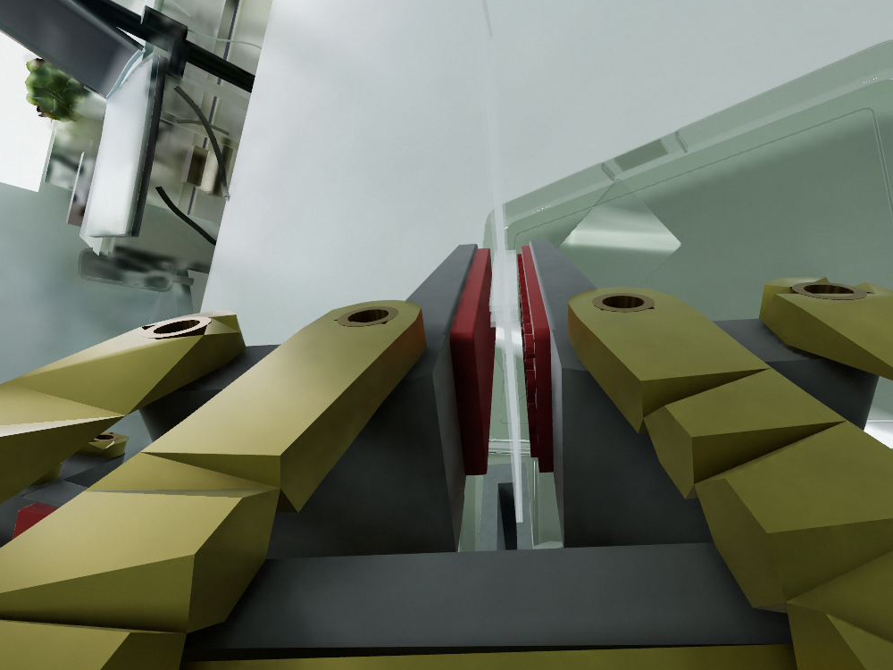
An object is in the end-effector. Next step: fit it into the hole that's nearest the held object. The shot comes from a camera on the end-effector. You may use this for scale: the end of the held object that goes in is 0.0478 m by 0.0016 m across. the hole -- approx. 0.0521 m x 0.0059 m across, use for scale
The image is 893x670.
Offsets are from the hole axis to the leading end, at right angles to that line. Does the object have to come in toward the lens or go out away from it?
in
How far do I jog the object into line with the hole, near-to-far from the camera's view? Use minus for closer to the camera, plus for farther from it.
-11 mm
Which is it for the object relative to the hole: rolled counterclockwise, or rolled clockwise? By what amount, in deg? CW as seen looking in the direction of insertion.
clockwise, 1°
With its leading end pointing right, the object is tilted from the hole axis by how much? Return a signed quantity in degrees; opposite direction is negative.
-1
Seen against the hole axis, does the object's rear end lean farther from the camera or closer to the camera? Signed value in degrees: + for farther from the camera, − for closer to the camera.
-1
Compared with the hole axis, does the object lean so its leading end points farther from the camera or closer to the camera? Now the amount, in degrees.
farther, 1°
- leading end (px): (518,461)
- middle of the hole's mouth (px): (507,544)
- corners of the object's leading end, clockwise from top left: (515,415), (519,415), (522,524), (516,525)
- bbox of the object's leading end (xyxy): [515, 415, 522, 525]
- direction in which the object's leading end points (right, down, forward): [0.08, 0.91, 0.40]
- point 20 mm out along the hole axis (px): (500,490)
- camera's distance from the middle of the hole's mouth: 14.3 cm
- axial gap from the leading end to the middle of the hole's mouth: 20 mm
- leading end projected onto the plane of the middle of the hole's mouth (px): (523,513)
